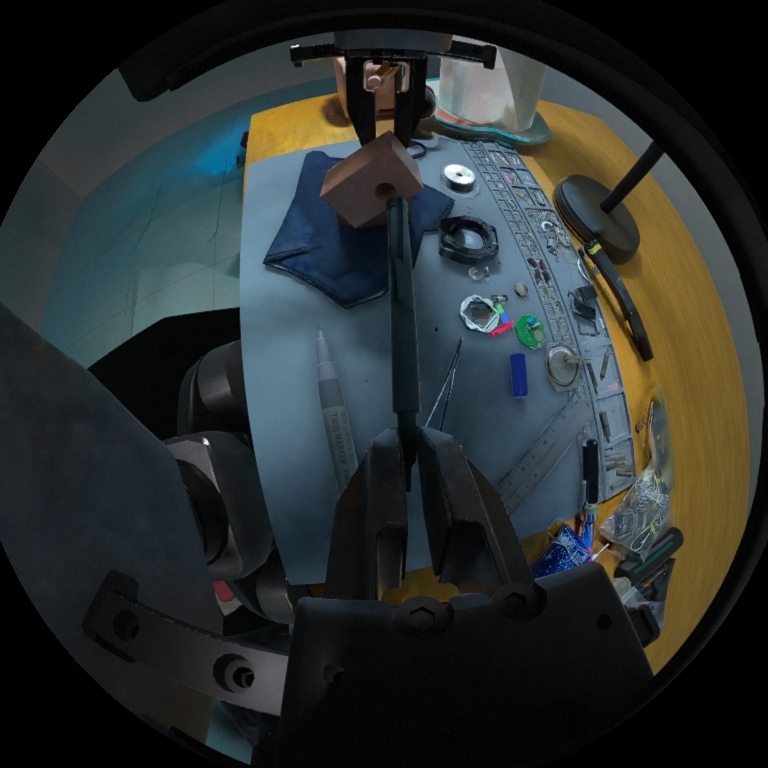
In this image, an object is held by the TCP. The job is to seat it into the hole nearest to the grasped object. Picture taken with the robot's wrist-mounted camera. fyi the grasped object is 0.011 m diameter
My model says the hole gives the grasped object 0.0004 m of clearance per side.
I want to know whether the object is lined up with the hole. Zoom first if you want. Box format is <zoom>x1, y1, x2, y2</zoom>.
<zoom>370, 150, 470, 250</zoom>
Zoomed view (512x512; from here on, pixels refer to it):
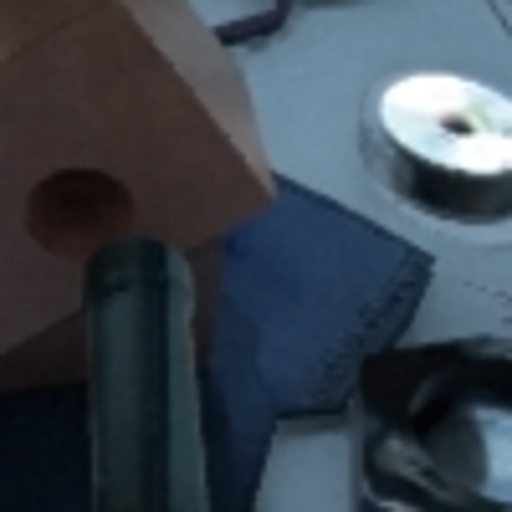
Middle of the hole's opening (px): [80, 214]
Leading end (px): [135, 271]
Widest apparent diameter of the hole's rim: 116 px
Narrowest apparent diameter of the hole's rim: 92 px
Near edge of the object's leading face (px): [133, 230]
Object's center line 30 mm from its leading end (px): [148, 478]
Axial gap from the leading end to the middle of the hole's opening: 7.7 mm
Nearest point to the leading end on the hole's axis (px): [82, 250]
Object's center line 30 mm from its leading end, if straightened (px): [150, 446]
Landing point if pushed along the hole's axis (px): [132, 234]
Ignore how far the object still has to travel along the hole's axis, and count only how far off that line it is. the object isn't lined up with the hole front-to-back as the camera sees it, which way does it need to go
forward, toward the camera
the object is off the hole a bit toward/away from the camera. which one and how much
away, 3.0 mm
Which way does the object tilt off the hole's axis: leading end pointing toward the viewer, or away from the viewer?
Toward
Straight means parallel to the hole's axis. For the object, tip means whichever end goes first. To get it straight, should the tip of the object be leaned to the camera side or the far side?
Lean it 8° to the far side.
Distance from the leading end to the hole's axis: 6.0 mm
